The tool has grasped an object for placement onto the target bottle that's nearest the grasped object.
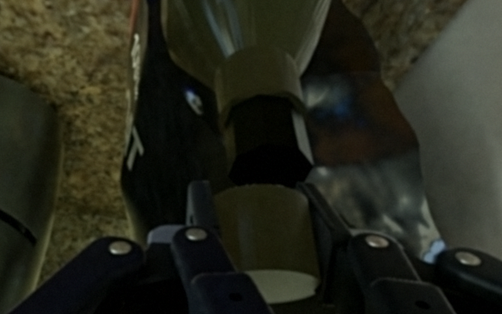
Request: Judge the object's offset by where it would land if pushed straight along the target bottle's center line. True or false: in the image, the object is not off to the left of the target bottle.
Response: False

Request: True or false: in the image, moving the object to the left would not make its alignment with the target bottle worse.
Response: False

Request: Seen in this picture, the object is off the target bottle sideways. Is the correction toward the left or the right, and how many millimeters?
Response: Toward the right, 6.1 mm

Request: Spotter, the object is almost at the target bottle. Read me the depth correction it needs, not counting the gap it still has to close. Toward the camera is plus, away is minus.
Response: +5.2 mm

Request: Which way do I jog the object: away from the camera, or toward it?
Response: toward

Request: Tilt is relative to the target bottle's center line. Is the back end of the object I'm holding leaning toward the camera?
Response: No.

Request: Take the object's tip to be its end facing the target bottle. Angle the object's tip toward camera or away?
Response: away
